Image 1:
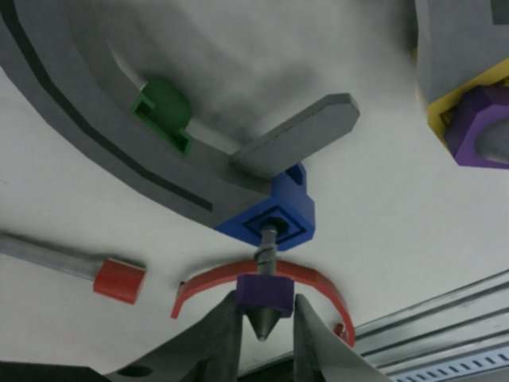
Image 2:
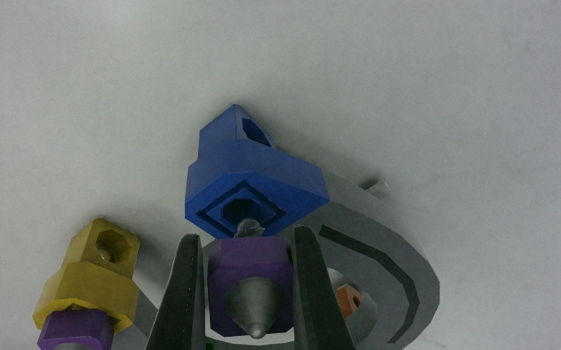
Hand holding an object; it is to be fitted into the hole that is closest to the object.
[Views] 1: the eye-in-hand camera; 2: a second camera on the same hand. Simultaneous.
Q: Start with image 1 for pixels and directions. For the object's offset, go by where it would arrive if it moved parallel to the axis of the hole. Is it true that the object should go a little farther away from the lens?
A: Yes

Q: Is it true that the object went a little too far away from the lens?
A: No

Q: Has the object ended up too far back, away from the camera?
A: No

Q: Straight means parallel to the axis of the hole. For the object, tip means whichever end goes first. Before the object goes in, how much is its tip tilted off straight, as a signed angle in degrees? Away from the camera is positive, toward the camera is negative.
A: -17°

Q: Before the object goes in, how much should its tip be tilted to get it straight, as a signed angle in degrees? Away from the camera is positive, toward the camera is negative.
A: +17°

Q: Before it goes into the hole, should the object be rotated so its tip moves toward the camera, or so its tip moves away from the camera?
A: It should be rotated so its tip moves away from the camera.

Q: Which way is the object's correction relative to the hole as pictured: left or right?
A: Right
